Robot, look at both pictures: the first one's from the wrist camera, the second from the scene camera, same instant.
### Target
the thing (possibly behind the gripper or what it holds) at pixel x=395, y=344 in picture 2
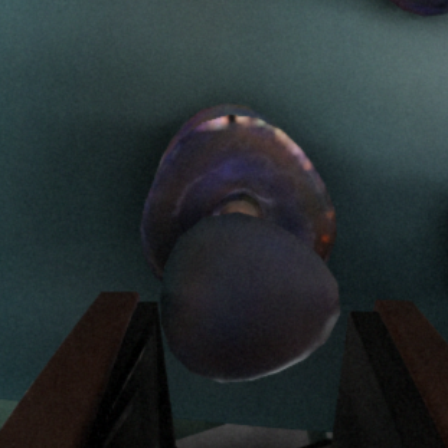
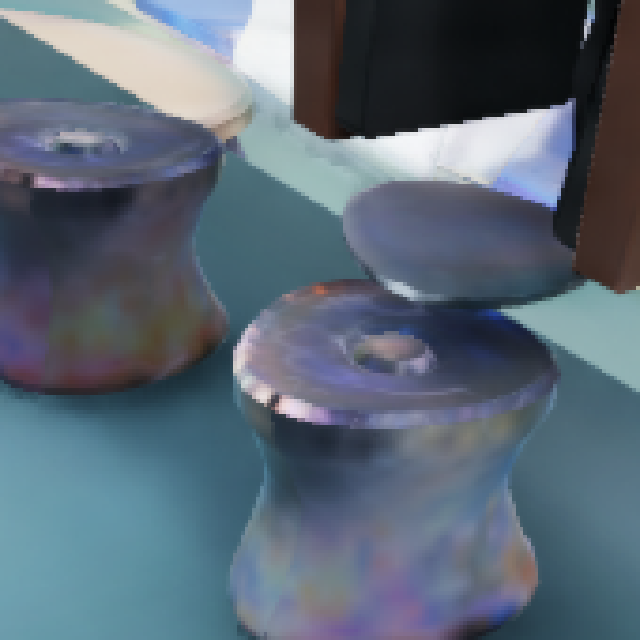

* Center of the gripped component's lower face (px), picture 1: (245, 300)
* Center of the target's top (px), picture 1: (238, 219)
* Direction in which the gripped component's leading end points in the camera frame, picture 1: [-0.03, -0.46, 0.89]
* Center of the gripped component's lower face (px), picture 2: (469, 248)
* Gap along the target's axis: 5.6 mm
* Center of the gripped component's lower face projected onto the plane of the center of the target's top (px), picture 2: (463, 314)
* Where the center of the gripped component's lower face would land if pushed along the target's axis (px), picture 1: (242, 282)

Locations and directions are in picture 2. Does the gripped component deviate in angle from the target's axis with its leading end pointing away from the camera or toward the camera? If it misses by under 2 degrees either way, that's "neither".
Away

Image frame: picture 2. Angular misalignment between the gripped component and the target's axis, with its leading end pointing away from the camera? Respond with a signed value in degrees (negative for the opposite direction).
3

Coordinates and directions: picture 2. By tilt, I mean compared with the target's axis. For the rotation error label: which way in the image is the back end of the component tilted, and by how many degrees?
Right, 2°

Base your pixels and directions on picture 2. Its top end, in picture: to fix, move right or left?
left

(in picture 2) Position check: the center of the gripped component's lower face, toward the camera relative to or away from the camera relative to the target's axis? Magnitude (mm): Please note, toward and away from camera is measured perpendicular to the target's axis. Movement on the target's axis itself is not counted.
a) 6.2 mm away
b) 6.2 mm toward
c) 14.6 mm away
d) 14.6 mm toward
a

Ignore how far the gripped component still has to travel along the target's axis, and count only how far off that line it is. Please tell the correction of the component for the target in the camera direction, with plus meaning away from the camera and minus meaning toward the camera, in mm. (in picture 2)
-6.2 mm

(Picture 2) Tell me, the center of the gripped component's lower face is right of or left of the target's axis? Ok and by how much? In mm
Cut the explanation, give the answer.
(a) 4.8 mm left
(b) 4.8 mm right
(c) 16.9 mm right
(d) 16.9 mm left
b

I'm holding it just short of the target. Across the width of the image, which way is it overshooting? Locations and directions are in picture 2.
To the right.
